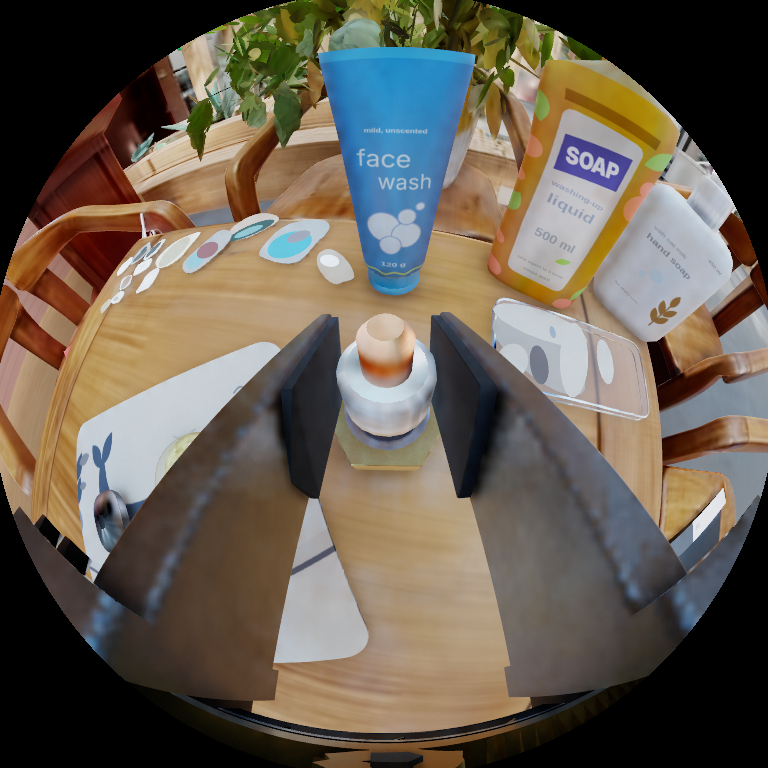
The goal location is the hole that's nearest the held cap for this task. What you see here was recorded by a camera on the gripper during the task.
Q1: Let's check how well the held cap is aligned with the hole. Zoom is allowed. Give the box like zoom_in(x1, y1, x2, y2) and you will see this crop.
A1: zoom_in(260, 270, 470, 480)
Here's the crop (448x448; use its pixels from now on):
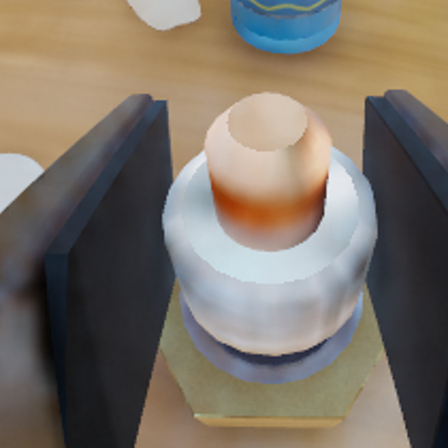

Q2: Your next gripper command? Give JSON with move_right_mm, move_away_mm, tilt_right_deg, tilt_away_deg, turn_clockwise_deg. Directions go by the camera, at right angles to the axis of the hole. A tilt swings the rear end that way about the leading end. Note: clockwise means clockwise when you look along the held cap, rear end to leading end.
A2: {"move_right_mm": -0.3, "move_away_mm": 5.2, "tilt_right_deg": 0, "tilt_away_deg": -9, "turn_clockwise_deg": 0}
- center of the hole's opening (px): (271, 292)
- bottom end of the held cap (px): (272, 268)
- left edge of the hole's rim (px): (196, 294)
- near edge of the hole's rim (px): (273, 366)
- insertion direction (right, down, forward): [0.02, 0.37, 0.93]
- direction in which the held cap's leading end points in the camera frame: [0.03, 0.51, 0.86]
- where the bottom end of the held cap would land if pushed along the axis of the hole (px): (273, 315)
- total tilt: 9 degrees
